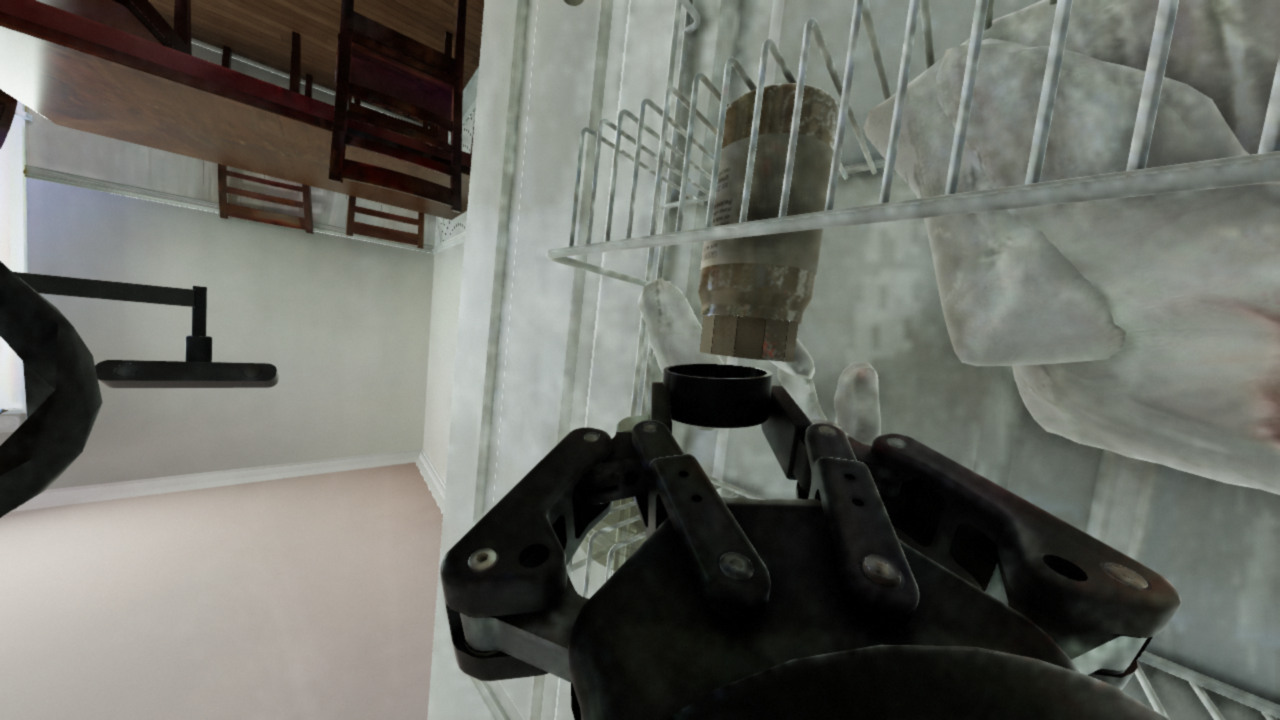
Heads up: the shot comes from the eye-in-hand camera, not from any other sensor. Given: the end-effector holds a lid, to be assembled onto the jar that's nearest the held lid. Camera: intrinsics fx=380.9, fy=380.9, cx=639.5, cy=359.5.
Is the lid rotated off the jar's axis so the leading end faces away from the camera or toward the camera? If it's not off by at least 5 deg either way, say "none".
none
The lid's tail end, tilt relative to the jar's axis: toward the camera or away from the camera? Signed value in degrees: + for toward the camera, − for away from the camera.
-4
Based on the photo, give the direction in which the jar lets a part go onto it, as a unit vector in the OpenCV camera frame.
[0.10, -0.99, -0.08]
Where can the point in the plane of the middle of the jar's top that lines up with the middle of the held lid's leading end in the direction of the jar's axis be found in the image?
(718, 354)
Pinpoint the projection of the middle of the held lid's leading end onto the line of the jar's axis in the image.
(743, 372)
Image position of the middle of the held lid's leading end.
(716, 370)
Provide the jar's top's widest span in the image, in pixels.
93 px
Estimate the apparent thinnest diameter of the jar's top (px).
4 px
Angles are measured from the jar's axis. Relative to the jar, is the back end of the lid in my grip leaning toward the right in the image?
Yes
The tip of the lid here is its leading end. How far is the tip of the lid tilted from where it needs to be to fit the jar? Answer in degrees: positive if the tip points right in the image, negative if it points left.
-4°
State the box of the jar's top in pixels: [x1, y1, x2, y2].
[700, 351, 792, 362]
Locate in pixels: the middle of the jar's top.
(744, 356)
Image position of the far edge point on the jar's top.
(743, 355)
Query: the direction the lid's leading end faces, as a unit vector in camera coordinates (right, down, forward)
[0.01, -0.99, -0.12]
